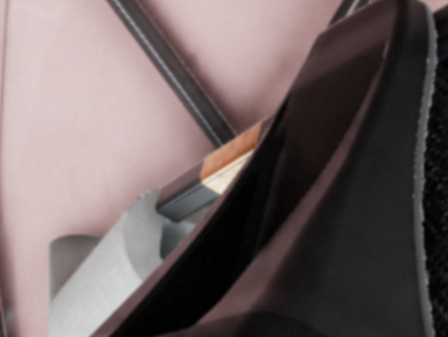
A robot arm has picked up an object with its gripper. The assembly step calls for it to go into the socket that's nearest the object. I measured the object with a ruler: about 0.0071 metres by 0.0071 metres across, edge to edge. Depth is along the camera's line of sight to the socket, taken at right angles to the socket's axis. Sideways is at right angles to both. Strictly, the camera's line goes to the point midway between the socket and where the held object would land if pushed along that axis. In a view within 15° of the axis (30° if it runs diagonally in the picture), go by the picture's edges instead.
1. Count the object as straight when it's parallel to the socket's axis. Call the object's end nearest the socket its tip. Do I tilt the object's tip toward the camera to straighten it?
Yes.

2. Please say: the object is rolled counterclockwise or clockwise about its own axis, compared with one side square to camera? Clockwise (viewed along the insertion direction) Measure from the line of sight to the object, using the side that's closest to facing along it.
Counterclockwise

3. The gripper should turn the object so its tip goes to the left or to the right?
So the tip goes to the right.

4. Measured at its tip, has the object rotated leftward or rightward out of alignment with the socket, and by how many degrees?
Leftward, 9.9°

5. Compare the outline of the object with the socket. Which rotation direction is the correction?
Counterclockwise

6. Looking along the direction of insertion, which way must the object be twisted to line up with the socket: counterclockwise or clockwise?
counterclockwise

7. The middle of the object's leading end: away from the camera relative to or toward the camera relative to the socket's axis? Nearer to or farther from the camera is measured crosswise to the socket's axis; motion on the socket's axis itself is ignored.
Away

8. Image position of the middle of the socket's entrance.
[185, 245]

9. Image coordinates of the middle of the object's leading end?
[169, 205]

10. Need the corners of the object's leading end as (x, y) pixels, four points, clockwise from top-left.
[160, 184], [186, 199], [178, 226], [152, 211]

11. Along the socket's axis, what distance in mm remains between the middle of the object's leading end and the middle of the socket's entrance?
0.7 mm

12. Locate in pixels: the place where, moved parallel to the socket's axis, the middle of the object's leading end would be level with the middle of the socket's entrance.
[168, 206]
